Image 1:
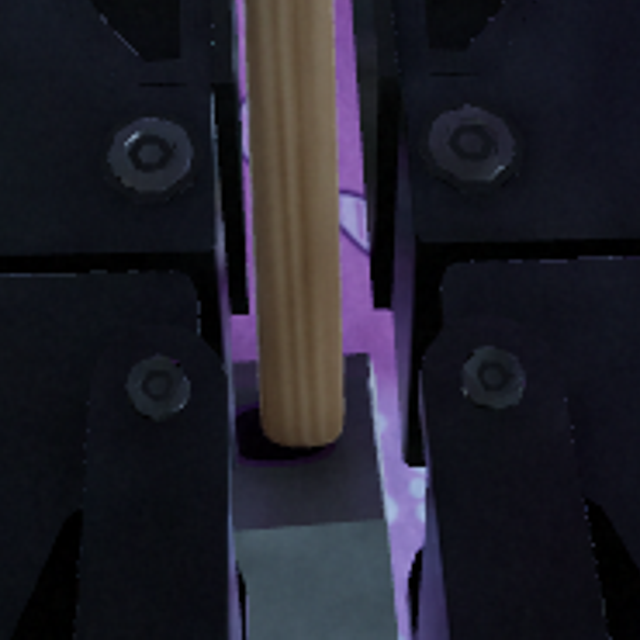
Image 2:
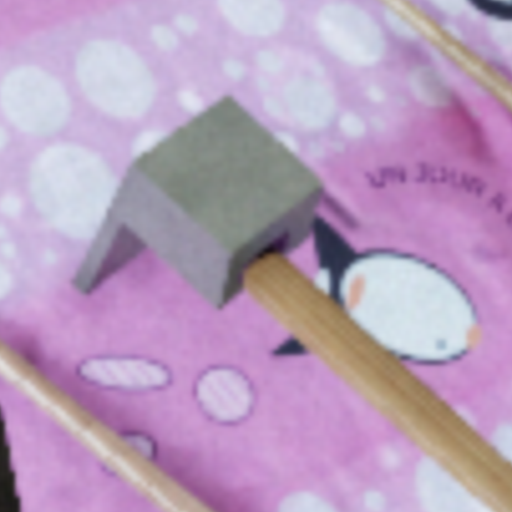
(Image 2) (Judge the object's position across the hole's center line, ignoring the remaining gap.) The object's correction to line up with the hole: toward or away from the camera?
Away
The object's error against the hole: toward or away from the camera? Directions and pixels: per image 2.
Toward
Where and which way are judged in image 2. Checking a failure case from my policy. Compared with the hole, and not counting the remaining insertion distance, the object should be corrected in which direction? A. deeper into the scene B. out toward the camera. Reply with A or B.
A
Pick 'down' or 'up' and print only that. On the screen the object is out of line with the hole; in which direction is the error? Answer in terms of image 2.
down
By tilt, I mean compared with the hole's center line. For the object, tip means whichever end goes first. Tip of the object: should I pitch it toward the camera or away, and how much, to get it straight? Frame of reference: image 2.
Toward, 7°
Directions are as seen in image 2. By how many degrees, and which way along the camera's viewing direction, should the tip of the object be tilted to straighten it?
7° toward the camera
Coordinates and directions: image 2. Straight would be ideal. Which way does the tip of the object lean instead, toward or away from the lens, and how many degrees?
Away from the lens, 7°
